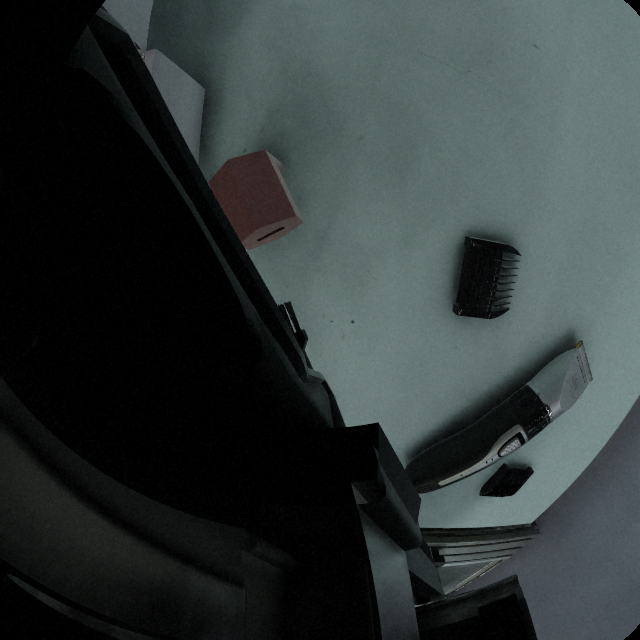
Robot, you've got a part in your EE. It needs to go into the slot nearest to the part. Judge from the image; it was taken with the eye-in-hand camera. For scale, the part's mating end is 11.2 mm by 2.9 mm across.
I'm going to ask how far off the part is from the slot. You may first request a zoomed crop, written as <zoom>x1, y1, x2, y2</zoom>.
<zoom>170, 190, 320, 340</zoom>
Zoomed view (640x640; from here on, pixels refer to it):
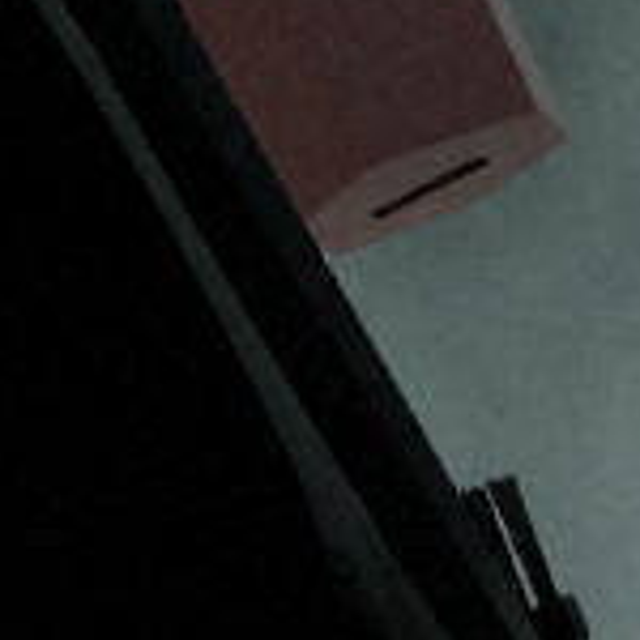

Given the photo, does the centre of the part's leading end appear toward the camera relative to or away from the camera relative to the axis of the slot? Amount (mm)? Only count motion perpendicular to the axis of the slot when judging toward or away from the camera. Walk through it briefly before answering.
Leading end at (456, 491), slot at (428, 188)
Gap along the axis ≈ 28.4 mm
Pushed straight in, it lands at (335, 216)
Its miss has a component of 12.4 px toward the camera
Scale that way ≈ 2.57 px/mm
Offset = 12.4 / 2.57 = 4.8 mm
Final answer: Toward, 4.8 mm
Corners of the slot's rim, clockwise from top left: (365, 215), (481, 155), (492, 162), (380, 219)
